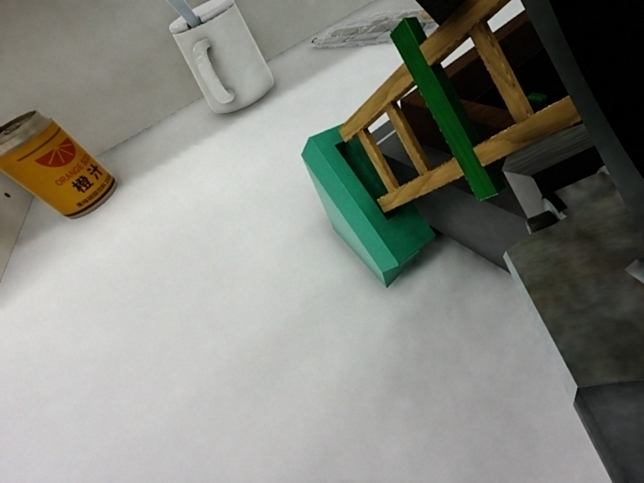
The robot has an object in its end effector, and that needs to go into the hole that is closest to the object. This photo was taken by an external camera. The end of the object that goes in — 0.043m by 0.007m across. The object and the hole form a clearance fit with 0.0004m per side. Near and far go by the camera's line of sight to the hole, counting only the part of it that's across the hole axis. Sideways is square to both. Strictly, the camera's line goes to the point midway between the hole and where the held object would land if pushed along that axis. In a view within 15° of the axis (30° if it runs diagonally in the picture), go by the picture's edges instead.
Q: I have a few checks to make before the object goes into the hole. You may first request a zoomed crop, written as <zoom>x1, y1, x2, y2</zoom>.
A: <zoom>270, 0, 600, 330</zoom>
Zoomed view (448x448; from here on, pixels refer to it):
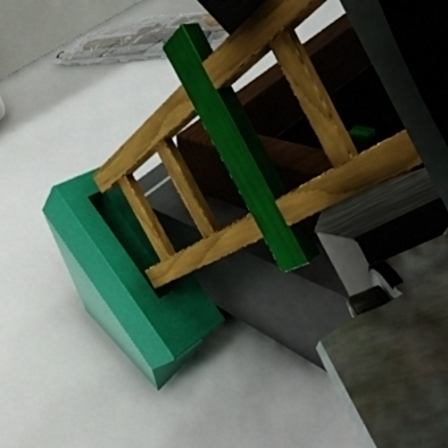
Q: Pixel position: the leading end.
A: (129, 229)
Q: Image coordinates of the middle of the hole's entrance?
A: (130, 242)
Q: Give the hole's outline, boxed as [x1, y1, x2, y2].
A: [87, 189, 174, 298]
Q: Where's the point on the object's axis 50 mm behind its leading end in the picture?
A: (259, 138)
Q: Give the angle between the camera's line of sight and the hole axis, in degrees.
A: 40 deg
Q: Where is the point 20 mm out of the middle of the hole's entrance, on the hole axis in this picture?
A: (160, 210)
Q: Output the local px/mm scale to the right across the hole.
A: 2.9
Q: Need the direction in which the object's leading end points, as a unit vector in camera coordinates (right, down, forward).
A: [-0.48, 0.23, 0.84]
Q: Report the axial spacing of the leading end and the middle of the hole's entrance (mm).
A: 5 mm
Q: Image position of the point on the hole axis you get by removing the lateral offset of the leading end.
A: (137, 235)
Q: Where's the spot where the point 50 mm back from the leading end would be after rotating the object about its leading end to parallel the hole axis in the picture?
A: (227, 115)
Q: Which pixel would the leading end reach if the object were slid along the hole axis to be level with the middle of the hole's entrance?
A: (123, 237)
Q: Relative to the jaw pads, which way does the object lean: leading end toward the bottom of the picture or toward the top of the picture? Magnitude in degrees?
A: 0 deg
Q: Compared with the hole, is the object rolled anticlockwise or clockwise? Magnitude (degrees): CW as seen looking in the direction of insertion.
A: 0 deg
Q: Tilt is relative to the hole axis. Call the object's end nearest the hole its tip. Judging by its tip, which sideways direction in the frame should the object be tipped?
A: Right
